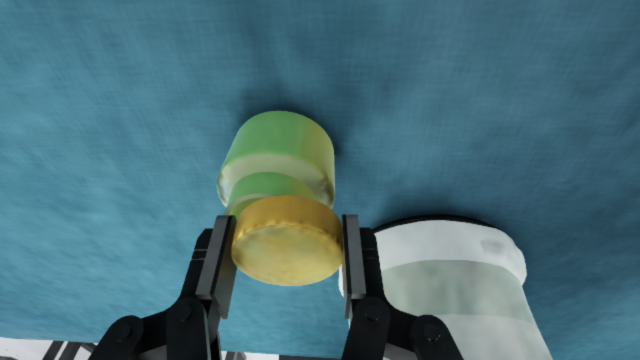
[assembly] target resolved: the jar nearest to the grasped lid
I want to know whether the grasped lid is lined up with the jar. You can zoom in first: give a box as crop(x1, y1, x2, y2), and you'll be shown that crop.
crop(170, 120, 380, 330)
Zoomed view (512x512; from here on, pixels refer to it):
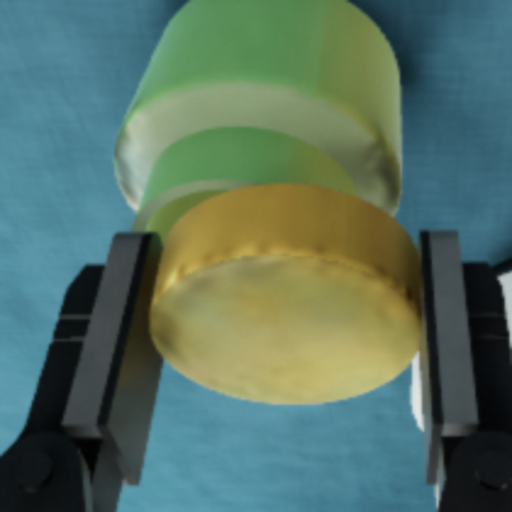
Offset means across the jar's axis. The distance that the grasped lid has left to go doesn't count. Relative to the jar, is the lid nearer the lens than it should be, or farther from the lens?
Nearer
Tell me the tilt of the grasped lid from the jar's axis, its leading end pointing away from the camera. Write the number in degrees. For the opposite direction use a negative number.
1
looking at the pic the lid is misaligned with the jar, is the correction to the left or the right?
to the left
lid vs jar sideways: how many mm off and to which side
9.3 mm, right
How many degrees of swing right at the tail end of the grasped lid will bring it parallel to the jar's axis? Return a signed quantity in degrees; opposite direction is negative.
-3
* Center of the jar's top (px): (243, 255)
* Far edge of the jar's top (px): (235, 316)
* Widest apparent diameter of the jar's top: 226 px
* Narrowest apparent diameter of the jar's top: 135 px
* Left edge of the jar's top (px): (129, 237)
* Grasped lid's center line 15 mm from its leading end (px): (286, 340)
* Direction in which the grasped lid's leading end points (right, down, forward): [0.00, -0.70, 0.71]
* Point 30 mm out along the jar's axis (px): (213, 403)
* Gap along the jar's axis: 3.1 mm
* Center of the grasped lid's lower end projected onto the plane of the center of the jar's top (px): (294, 255)
